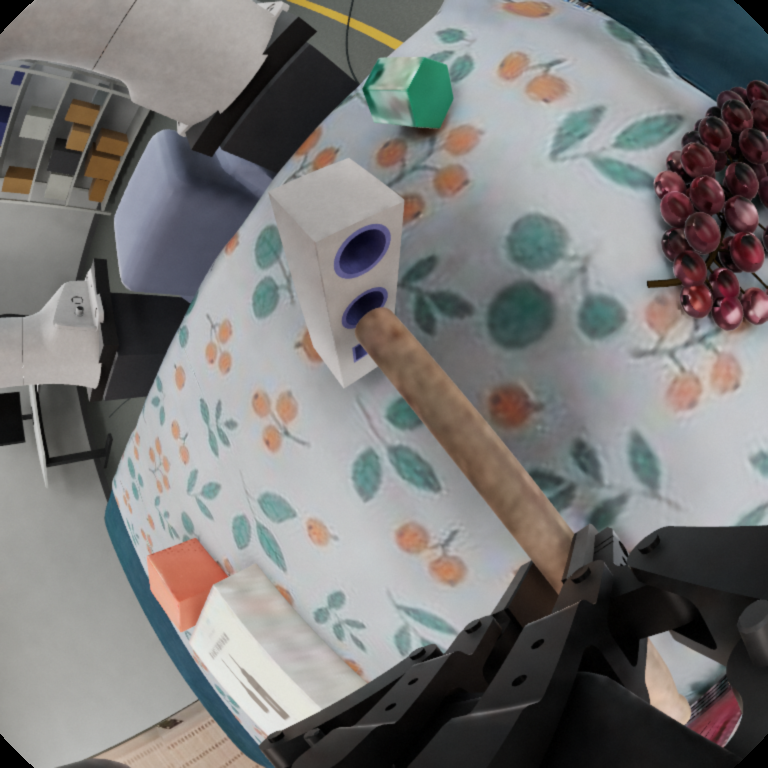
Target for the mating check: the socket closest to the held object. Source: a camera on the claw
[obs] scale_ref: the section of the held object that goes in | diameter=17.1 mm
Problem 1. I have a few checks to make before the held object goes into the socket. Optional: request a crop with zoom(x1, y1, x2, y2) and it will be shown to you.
zoom(260, 270, 480, 490)
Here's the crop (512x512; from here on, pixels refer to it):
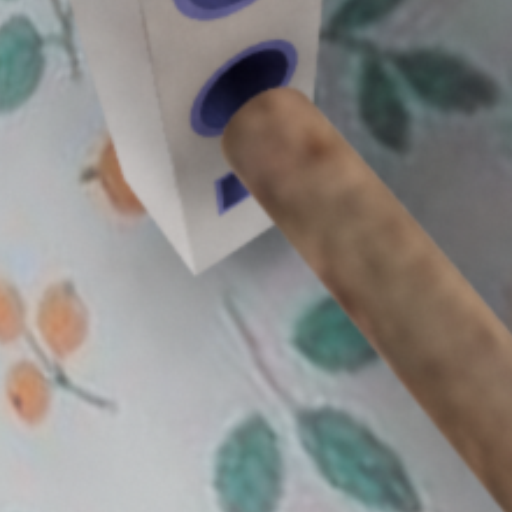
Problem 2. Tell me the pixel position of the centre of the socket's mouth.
[244, 89]
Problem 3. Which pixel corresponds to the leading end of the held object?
[251, 111]
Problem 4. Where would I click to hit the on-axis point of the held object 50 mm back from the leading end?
[447, 347]
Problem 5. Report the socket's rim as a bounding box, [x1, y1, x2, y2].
[200, 49, 287, 128]
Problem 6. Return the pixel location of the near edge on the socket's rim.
[227, 69]
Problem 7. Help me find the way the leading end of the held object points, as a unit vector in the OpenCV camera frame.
[-0.59, -0.75, 0.29]
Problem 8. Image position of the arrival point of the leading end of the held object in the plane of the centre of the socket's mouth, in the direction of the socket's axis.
[234, 92]
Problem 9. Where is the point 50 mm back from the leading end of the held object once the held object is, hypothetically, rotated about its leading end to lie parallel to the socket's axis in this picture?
[447, 347]
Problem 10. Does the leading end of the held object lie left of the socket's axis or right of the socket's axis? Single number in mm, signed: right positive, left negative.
-2
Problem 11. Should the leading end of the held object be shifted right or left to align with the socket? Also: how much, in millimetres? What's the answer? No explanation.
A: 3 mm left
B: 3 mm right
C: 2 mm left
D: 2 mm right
D
